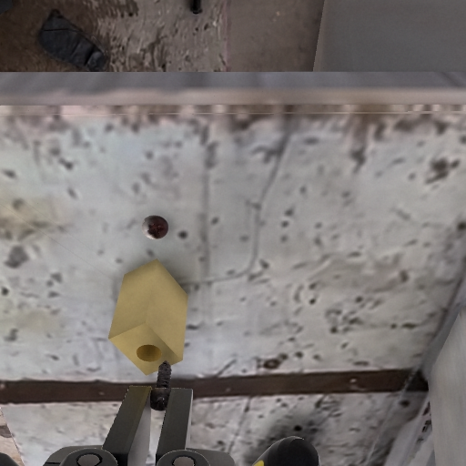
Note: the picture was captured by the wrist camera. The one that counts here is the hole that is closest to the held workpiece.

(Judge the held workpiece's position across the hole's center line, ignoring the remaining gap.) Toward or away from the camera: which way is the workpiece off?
Away from the camera
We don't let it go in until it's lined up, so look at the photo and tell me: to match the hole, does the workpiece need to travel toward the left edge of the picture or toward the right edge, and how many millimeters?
Toward the left edge, 5.8 mm
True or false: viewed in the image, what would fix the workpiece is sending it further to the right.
False
